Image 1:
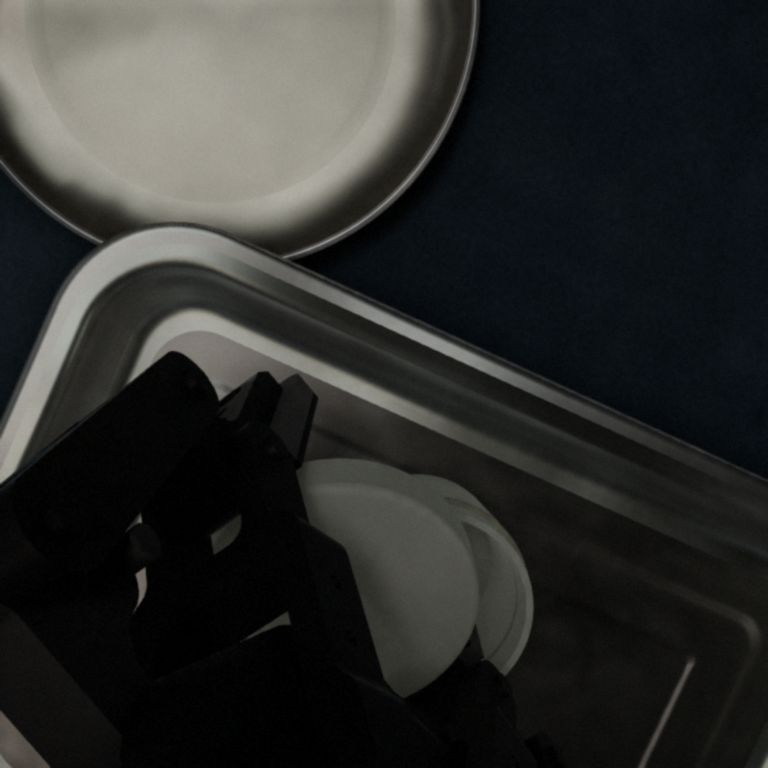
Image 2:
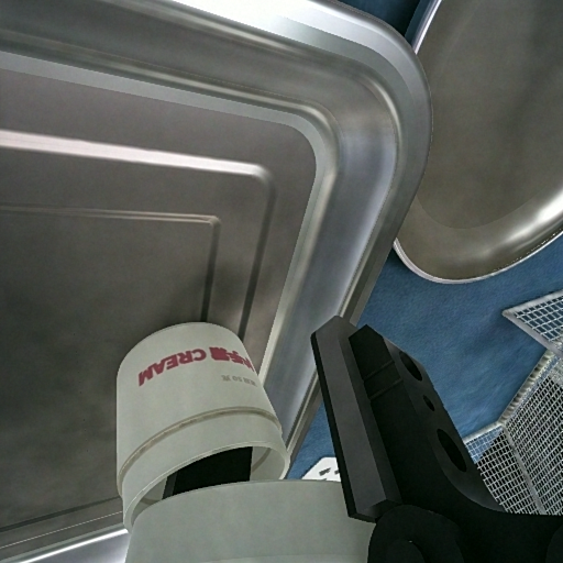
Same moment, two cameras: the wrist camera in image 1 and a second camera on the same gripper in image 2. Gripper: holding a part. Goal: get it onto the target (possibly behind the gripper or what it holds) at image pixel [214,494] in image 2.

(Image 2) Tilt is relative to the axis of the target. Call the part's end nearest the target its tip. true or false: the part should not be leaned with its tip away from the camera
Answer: false
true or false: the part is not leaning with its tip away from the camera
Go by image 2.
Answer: true
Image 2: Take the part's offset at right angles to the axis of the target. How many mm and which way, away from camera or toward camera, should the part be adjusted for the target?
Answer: 22.9 mm away from the camera.
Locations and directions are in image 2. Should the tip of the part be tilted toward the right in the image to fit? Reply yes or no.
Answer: no
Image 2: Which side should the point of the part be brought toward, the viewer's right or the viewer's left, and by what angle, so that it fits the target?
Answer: The viewer's left, 20.2°
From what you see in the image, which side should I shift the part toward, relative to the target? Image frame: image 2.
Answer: The left
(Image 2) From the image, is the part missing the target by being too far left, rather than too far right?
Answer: No
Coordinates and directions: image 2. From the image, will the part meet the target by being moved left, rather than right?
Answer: Yes
